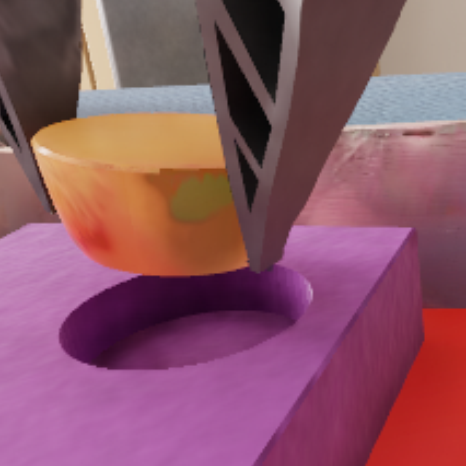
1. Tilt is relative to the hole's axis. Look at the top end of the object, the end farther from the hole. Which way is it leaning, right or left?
Right

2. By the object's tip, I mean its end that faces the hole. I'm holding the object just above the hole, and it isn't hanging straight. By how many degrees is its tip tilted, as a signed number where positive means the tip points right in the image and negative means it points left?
-9°

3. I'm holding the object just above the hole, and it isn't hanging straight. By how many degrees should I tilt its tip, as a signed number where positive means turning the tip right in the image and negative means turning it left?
9°

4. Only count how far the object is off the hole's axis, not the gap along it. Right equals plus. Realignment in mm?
-0.7 mm

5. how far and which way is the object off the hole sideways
0.7 mm right

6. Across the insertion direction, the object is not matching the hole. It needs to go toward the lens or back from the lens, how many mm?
Toward the lens, 4.3 mm.
